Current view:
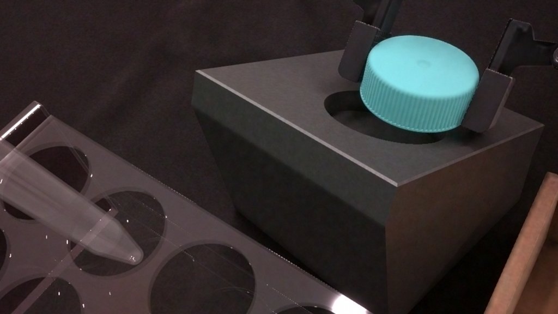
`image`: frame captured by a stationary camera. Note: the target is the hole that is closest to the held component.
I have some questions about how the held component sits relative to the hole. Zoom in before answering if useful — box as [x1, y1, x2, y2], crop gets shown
[230, 0, 500, 270]
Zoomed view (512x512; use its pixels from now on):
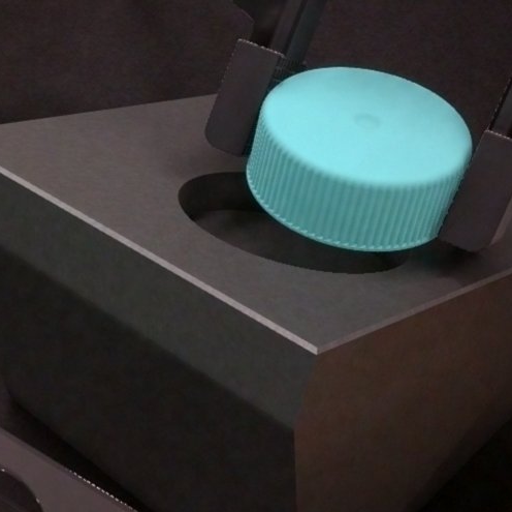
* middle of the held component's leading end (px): (350, 184)
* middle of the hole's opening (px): (294, 218)
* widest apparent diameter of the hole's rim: 240 px
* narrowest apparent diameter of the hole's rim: 85 px
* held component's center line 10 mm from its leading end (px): (363, 135)
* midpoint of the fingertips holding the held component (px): (355, 175)
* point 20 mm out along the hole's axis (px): (325, 105)
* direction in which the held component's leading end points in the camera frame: [-0.07, 0.74, 0.67]
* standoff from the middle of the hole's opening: 7.0 mm
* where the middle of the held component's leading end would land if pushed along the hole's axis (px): (339, 222)
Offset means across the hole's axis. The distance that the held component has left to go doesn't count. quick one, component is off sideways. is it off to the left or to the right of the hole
to the right
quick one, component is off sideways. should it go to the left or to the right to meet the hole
to the left
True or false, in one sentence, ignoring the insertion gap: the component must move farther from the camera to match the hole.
False, it must not move farther from the camera.
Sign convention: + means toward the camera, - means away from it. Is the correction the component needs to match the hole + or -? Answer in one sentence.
The correction is +.
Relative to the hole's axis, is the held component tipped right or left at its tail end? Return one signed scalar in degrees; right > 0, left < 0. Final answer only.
-1
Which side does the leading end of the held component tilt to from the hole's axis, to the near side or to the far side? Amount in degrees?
16° to the far side
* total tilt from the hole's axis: 16°
